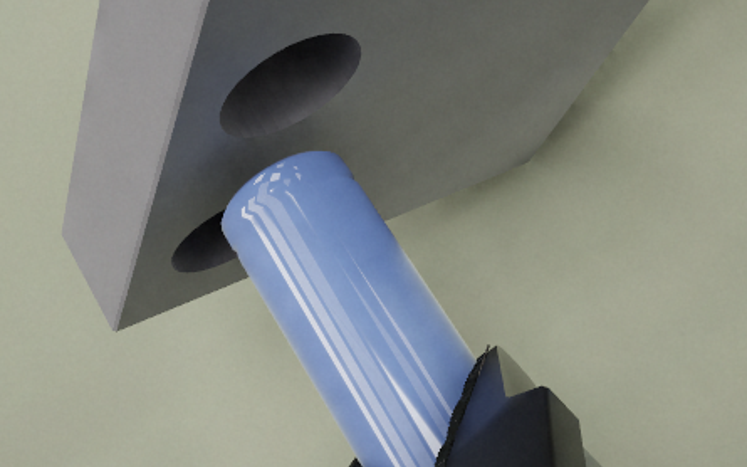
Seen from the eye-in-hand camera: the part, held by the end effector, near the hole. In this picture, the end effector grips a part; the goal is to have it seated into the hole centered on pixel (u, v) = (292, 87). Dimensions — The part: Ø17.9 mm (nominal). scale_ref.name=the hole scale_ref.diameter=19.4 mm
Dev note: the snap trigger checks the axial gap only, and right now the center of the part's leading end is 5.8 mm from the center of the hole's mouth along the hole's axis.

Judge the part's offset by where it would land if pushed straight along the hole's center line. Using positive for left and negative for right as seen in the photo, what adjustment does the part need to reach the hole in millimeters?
-8 mm

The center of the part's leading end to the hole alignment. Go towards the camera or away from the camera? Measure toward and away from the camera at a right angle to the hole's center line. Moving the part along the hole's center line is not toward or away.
towards

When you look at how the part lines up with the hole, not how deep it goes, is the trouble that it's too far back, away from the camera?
Yes

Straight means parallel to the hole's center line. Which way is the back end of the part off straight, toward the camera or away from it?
Toward the camera, by 4°.

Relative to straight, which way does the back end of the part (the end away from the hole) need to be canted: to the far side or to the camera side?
Far side

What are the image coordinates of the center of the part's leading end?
(280, 191)

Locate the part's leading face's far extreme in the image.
(297, 214)

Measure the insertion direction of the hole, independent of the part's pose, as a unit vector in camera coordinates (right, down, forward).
[-0.54, -0.79, 0.31]

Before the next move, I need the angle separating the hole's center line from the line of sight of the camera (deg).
64 deg

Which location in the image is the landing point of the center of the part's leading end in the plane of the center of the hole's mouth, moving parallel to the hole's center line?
(259, 156)

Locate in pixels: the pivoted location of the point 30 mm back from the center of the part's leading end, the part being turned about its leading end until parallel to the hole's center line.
(401, 387)

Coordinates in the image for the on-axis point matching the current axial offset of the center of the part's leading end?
(315, 124)
